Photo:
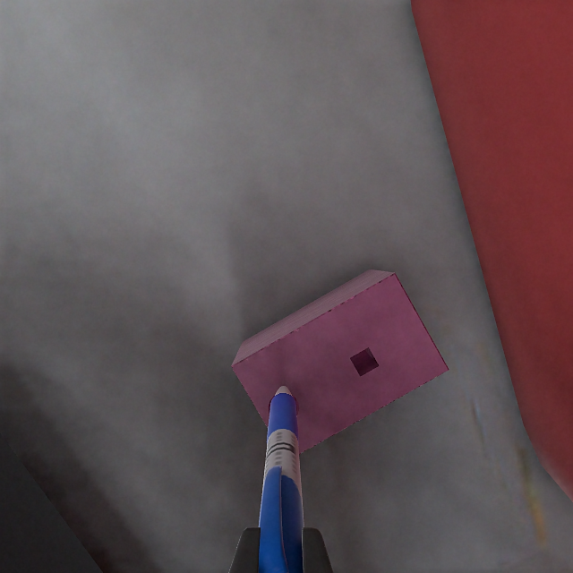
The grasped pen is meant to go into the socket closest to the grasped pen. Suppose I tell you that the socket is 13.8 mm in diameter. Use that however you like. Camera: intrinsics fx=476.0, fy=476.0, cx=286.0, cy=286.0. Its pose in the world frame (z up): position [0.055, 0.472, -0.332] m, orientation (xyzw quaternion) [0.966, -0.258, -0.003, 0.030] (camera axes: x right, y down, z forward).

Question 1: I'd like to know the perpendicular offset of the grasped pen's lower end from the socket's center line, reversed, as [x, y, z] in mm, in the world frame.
[-4.3, -7.6, 0.0]

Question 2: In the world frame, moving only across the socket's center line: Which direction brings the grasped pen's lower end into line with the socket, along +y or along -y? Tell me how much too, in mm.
8 mm -y

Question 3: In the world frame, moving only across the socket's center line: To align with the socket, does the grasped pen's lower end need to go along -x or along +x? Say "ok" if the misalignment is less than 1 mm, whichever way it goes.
-x

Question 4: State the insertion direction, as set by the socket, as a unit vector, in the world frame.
[0.00, 0.00, -1.00]

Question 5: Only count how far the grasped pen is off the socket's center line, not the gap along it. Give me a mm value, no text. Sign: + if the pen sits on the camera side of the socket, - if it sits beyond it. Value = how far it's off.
9

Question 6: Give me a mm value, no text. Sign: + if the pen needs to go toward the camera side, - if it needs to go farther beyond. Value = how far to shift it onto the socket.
-9

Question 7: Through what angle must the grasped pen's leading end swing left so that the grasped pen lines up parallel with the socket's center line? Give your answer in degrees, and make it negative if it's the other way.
0

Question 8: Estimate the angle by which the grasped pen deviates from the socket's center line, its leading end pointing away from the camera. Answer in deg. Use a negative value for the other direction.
0

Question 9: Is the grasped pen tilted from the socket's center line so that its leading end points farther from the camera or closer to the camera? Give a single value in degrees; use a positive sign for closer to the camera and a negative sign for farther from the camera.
0

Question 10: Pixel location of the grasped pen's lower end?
[283, 390]

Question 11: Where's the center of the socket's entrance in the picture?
[283, 407]

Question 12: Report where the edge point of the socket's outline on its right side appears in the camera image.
[299, 407]

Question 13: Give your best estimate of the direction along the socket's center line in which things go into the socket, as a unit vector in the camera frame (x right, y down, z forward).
[-0.01, -0.06, 1.00]

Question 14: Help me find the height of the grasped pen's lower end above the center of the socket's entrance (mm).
3

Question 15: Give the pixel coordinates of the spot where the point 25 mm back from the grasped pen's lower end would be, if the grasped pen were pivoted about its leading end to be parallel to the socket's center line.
[283, 408]

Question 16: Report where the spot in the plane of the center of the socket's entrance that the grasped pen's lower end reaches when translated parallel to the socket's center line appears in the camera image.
[283, 388]

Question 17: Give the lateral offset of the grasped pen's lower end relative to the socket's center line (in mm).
9
